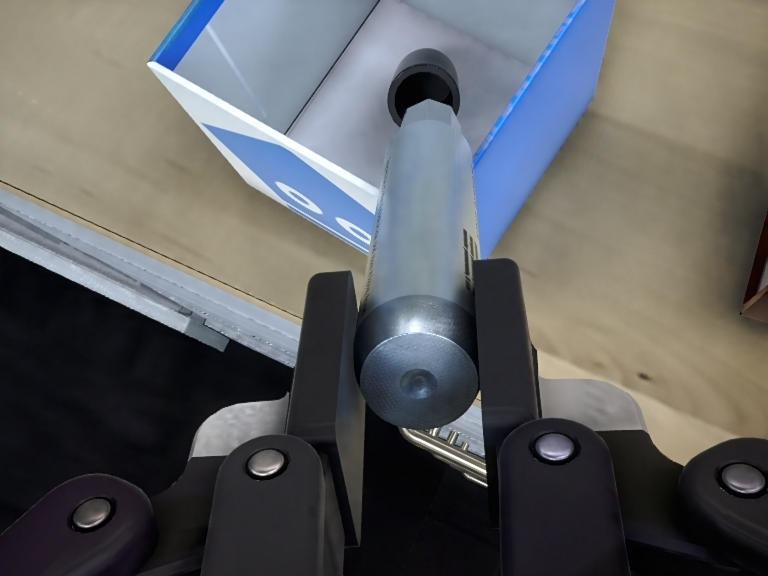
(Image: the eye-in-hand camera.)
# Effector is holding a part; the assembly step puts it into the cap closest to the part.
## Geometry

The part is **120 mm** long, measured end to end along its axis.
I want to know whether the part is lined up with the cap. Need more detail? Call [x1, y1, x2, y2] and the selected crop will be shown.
[320, 40, 510, 230]
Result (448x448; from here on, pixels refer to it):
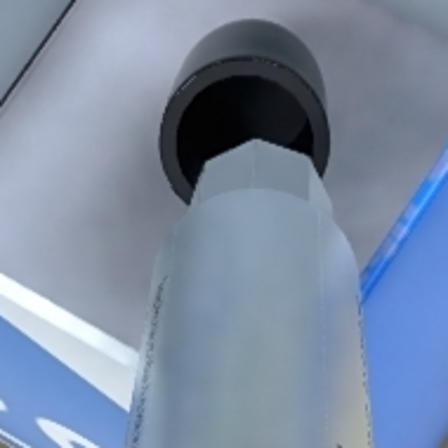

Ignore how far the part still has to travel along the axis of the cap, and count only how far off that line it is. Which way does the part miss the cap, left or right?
right

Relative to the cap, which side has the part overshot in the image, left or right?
Right

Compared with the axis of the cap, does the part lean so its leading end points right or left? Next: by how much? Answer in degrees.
0°

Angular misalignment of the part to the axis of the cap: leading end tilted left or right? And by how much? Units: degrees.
0°

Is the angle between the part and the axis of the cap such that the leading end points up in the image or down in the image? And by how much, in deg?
Up, 4°

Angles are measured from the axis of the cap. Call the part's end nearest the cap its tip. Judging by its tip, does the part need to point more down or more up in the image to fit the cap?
down

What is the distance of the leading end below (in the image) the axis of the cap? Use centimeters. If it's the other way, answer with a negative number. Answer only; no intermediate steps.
-0.1

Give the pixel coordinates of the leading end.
(259, 209)

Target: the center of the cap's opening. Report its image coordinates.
(244, 144)

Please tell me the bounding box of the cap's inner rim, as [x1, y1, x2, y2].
[175, 74, 313, 211]

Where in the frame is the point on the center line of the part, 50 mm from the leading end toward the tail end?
(250, 385)

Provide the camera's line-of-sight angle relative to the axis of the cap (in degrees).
13°

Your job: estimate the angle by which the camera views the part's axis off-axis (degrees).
18°

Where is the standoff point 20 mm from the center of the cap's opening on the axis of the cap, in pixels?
(239, 181)

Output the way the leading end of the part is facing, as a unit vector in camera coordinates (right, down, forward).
[0.06, -0.48, 0.87]

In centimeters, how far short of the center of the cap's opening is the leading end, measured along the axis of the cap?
Hard to tell from nearly end-on: about 1.8 to 4.5 cm. A look from the side would settle it.

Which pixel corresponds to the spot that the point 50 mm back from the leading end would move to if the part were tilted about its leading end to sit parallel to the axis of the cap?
(247, 348)

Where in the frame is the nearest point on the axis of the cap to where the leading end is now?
(235, 214)

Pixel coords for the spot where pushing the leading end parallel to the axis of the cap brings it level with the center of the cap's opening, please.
(265, 140)
